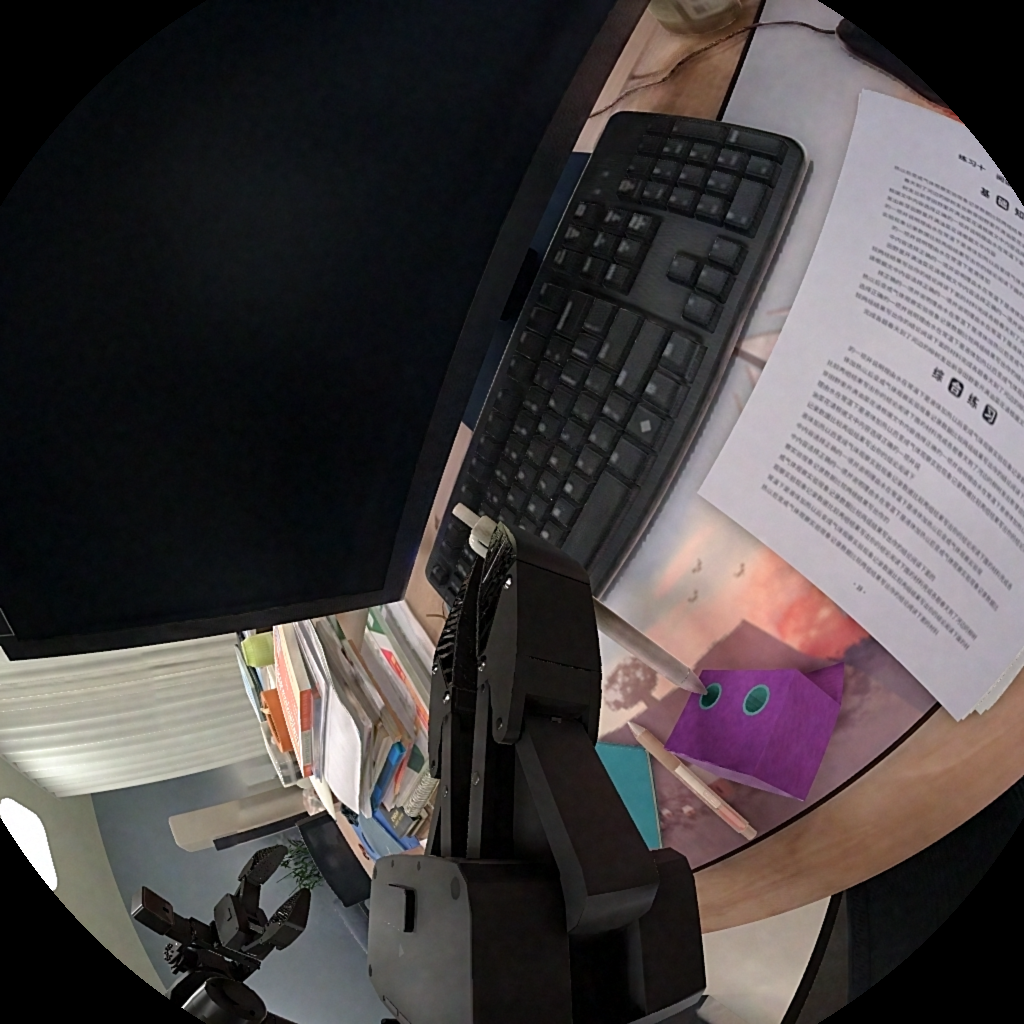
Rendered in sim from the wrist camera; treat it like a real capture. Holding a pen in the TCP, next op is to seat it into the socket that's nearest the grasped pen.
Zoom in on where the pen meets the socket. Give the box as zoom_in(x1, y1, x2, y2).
zoom_in(640, 640, 740, 740)
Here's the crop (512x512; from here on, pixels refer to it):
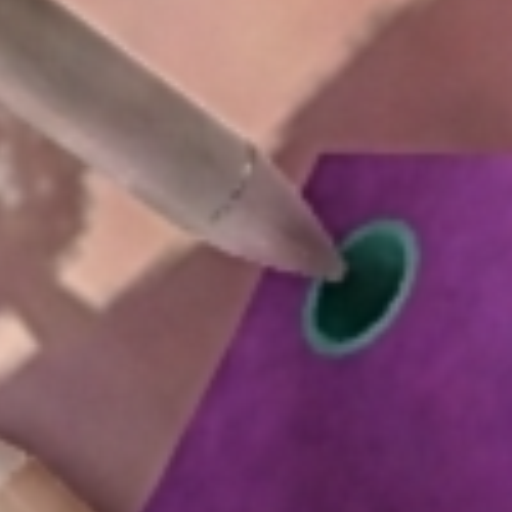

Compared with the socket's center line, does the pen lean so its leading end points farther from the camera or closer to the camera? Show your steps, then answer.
Leading end at [341, 274]
30 mm back along its center line: [116, 114]
If it were straight, that would be at [118, 128]
The difference has a component of 9.9 px farther from the camera
At about 5.38 px/mm, that's 9.9 / 5.38 = 1.8 mm
Its rear end leans asin(1.8 / 30) = 3° that way, so its leading end points closer to the camera
=> closer

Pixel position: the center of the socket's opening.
[359, 286]

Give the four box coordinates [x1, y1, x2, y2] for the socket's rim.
[314, 232, 406, 342]

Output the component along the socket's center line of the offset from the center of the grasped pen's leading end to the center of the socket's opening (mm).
2.6 mm

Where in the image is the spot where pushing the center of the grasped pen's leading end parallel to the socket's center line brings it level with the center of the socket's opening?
[359, 285]

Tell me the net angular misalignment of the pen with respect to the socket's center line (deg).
4 degrees
